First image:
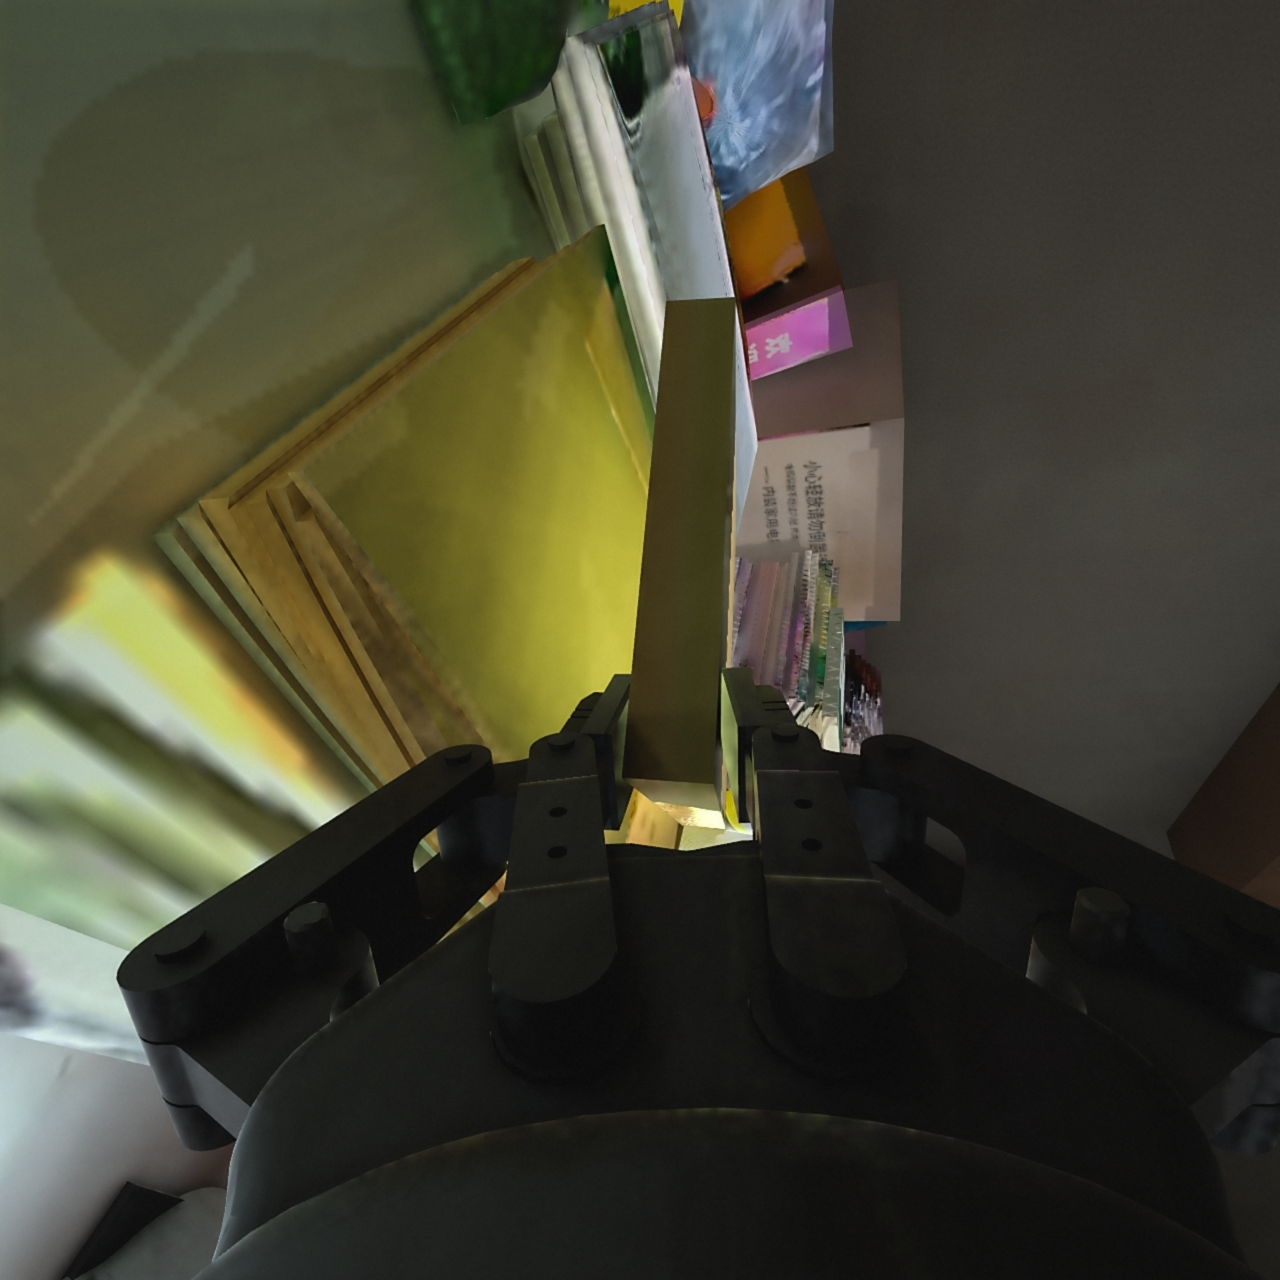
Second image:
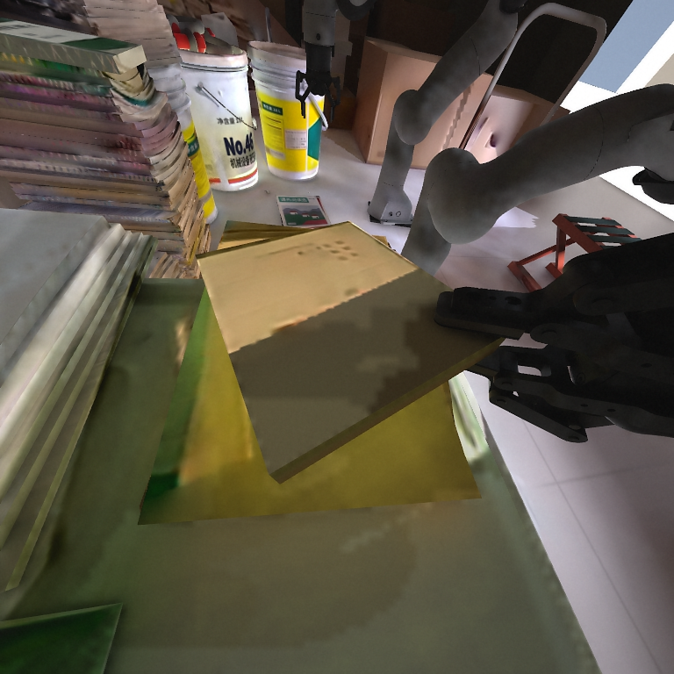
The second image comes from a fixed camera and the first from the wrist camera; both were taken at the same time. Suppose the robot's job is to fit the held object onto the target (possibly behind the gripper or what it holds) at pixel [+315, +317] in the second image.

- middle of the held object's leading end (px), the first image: [676, 623]
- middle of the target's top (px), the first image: [632, 627]
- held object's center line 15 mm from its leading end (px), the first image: [718, 624]
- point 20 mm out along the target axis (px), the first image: [681, 627]
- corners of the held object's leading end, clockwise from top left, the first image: [666, 292], [698, 558], [682, 825], [620, 786]
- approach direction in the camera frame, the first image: [-0.94, 0.00, 0.35]
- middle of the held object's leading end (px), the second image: [328, 308]
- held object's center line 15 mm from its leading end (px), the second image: [327, 290]
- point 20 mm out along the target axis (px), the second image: [317, 299]
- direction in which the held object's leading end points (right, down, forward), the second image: [-0.01, 0.67, 0.75]
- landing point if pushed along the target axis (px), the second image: [325, 326]
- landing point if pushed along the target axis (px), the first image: [621, 623]
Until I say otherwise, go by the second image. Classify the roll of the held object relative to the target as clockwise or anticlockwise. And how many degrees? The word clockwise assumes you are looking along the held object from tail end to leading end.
anticlockwise, 25°
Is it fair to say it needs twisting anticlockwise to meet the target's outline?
No
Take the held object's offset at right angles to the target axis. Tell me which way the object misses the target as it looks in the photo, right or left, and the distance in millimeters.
Right, 8 millimeters
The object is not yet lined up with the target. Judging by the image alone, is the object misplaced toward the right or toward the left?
Toward the right
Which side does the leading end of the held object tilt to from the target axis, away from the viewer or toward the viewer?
toward
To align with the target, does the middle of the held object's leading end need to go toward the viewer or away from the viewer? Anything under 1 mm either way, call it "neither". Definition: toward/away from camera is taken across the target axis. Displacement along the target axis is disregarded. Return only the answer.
away
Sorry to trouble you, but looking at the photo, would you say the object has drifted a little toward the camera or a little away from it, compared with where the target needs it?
toward
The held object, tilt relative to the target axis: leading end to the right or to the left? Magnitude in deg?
right, 8°
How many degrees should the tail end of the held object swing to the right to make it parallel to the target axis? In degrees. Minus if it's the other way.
8
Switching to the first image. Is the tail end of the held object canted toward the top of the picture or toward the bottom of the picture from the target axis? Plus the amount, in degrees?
down, 2°
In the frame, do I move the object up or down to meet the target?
down
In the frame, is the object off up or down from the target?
up
